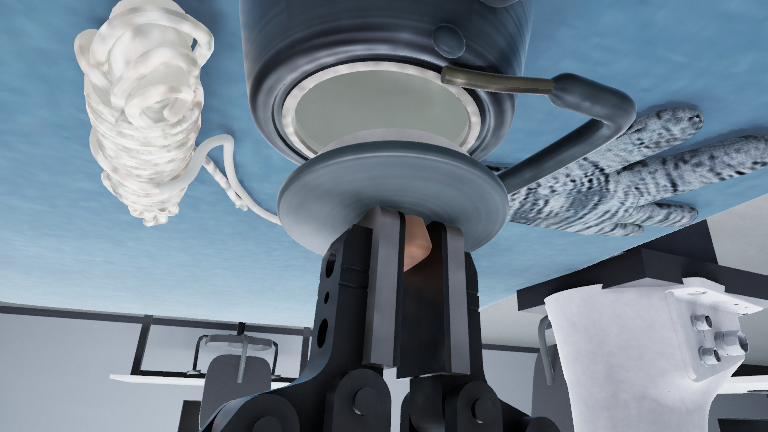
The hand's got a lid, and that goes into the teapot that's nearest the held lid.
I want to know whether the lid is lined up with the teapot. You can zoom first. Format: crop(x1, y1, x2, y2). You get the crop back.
crop(200, 0, 550, 350)
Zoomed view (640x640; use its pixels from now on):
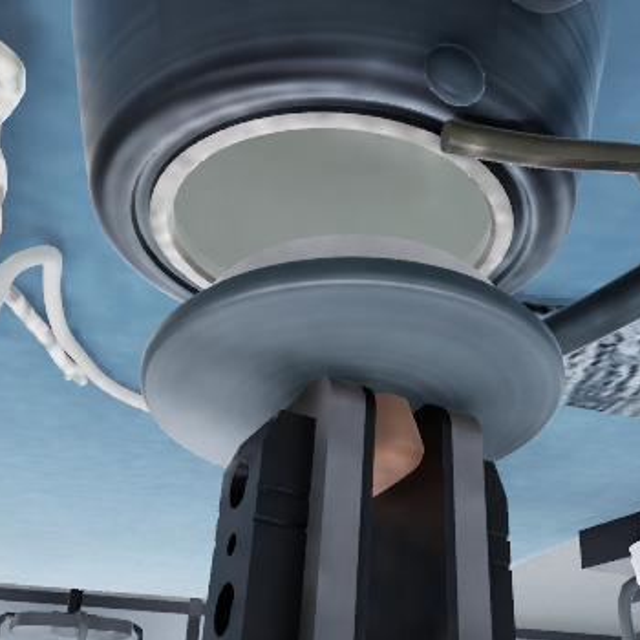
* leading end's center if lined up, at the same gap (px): [327, 342]
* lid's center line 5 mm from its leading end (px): [351, 363]
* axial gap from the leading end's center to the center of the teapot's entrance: 19 mm
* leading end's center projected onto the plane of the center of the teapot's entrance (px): [354, 233]
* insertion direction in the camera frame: [0.03, -0.92, 0.39]
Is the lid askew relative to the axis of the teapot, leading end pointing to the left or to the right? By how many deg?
1 degree left
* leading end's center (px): [351, 336]
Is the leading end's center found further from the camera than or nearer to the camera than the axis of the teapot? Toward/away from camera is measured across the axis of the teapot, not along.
nearer
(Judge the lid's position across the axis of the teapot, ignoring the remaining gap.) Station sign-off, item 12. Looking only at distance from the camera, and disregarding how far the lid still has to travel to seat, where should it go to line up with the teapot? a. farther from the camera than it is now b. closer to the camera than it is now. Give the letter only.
a
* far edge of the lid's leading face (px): [347, 411]
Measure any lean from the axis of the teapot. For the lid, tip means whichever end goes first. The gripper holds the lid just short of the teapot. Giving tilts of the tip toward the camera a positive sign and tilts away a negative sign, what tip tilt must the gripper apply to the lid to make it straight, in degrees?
+7°
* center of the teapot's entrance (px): [331, 239]
